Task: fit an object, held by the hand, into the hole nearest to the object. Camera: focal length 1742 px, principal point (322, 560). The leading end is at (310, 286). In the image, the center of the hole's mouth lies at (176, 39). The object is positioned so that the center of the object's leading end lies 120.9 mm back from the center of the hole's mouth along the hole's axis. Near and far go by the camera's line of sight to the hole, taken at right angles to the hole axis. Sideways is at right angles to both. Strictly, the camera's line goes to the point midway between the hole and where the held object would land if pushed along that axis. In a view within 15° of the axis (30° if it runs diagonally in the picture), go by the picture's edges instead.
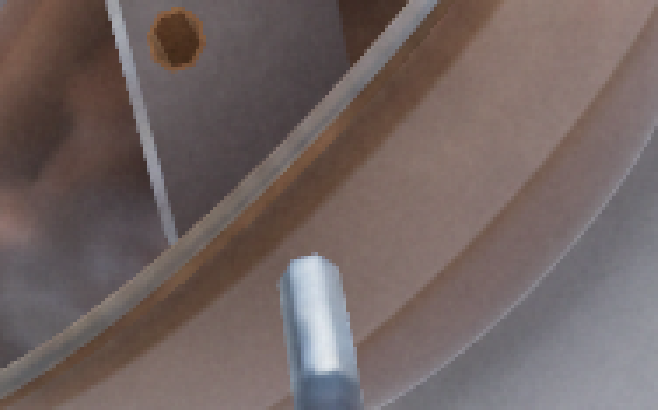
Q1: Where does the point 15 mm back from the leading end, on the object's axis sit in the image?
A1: (319, 343)
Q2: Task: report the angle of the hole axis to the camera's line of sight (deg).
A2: 17
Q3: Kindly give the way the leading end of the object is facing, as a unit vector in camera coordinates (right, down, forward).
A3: [-0.07, -0.55, 0.83]
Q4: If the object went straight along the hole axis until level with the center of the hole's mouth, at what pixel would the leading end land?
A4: (163, 21)
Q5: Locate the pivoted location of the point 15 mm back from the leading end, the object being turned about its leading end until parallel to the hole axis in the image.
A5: (340, 338)
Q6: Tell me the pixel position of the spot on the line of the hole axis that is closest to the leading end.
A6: (329, 310)
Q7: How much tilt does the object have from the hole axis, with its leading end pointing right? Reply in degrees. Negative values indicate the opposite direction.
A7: 8
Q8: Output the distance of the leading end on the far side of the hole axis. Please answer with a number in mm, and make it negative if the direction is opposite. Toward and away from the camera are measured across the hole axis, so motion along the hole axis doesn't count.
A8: -3.9
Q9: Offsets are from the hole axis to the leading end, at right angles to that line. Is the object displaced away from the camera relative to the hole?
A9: No
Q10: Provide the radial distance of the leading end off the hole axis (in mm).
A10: 4.0
